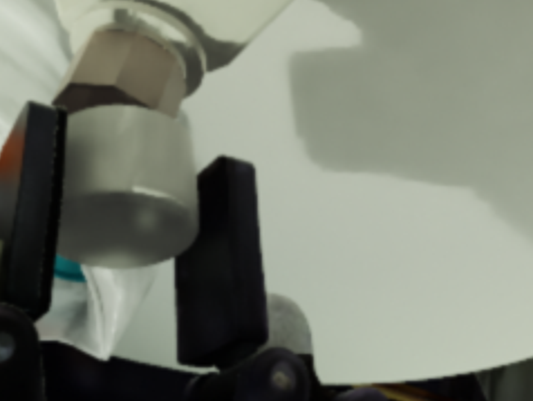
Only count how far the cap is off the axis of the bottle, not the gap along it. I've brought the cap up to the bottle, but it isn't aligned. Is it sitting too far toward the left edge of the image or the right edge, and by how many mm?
The right edge, 4.2 mm
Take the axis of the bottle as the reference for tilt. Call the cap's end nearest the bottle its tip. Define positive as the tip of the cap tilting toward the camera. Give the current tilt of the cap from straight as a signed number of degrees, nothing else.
-9
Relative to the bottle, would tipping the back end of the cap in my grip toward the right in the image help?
No
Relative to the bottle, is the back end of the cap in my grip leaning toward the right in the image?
Yes
